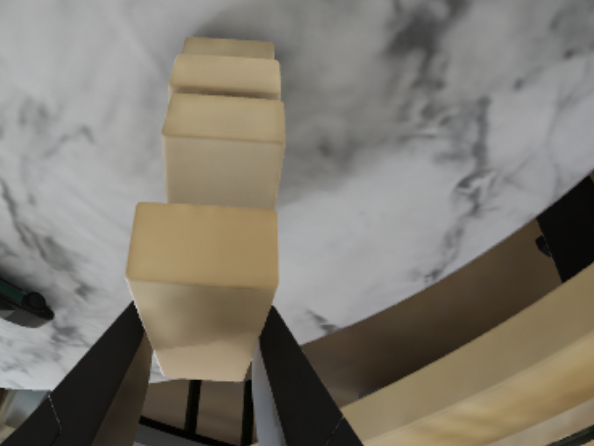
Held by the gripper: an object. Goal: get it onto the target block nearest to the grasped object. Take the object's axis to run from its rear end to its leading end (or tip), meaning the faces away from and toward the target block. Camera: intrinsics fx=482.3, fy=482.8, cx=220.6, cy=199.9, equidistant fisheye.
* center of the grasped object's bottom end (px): (206, 288)
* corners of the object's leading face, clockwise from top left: (135, 198), (278, 206), (245, 336), (166, 331)
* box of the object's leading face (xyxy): [135, 198, 278, 336]
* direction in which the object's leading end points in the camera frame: [0.05, -0.84, 0.54]
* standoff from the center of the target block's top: 13 mm
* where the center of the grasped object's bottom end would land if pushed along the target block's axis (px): (210, 244)
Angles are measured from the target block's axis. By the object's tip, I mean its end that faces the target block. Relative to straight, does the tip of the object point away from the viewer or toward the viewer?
toward
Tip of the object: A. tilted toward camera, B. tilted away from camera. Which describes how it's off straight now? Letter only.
A
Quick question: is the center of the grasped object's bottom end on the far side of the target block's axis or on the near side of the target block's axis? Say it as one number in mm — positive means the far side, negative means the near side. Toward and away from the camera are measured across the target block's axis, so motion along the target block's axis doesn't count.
-3
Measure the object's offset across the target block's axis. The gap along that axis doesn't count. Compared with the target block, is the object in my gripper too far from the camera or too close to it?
It's too close to the camera.
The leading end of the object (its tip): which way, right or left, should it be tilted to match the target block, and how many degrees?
Right, 1.8°
